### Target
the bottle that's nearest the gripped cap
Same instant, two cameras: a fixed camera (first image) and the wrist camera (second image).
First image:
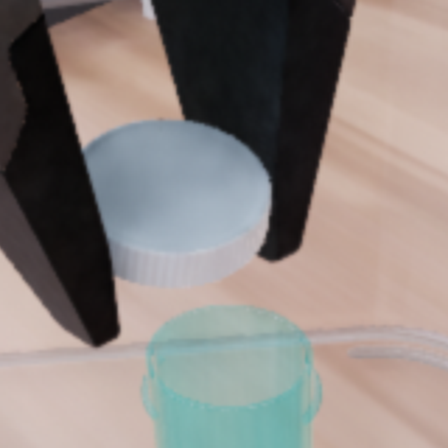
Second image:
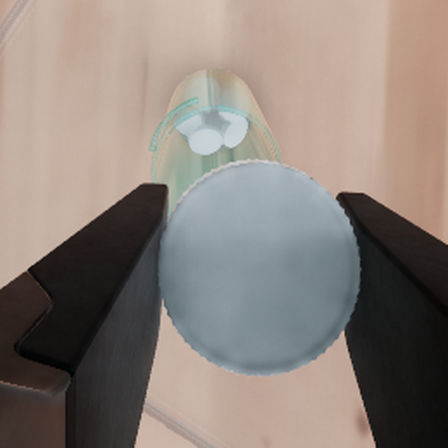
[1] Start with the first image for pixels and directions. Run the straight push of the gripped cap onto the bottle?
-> Not yet. Tilt the gripped cap's tail end 7 degrees left and 9 degrees farther from the camera, pivoting on its leading end. Move the gripped cap 7.1 mm right and 1.4 mm closer to the camera. Then slide it straight on.
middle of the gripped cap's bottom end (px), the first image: [164, 217]
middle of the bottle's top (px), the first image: [228, 354]
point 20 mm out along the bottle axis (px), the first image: [221, 241]
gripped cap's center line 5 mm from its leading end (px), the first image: [166, 191]
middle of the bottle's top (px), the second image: [217, 172]
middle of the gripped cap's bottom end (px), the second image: [255, 257]
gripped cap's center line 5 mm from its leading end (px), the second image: [258, 264]
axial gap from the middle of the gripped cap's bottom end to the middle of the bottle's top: 23.5 mm
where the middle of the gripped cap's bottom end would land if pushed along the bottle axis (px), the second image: [245, 204]
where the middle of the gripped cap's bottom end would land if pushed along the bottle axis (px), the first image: [175, 349]
